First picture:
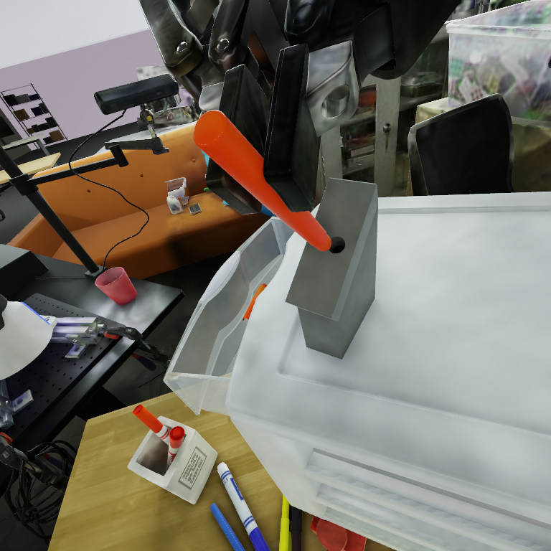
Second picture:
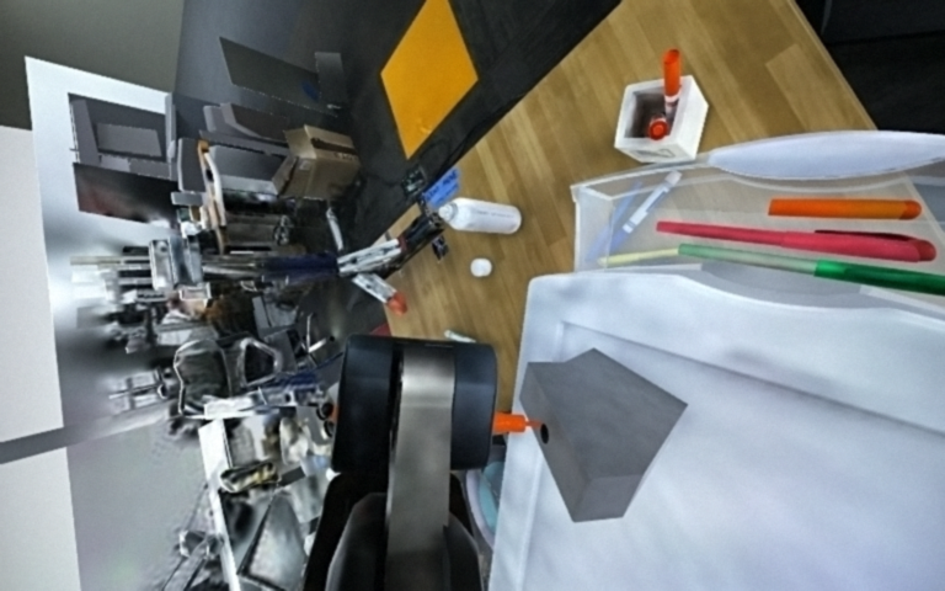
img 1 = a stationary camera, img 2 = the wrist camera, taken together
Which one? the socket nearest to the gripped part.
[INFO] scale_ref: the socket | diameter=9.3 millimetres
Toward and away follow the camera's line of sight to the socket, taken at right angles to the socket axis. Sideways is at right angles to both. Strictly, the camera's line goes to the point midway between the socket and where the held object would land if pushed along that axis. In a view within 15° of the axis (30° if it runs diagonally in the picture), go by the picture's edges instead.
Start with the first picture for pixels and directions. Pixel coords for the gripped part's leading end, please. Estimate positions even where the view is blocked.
(328, 247)
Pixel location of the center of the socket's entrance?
(336, 244)
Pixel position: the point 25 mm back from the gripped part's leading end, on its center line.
(313, 233)
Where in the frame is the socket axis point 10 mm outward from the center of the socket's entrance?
(332, 238)
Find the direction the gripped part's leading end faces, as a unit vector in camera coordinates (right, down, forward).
[0.42, 0.16, 0.89]
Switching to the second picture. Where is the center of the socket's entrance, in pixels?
(544, 433)
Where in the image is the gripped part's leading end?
(541, 424)
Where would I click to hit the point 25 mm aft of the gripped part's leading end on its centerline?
(492, 421)
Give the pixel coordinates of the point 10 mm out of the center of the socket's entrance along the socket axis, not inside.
(525, 434)
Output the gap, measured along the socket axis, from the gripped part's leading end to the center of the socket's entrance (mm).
1.2
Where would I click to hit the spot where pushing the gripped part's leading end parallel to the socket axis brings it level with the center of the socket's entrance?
(543, 424)
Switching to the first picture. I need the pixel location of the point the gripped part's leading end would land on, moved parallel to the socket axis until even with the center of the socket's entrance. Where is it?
(328, 248)
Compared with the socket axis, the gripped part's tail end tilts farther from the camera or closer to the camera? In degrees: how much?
1.4° closer
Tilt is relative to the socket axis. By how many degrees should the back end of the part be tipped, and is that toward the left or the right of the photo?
4.8°, toward the right.
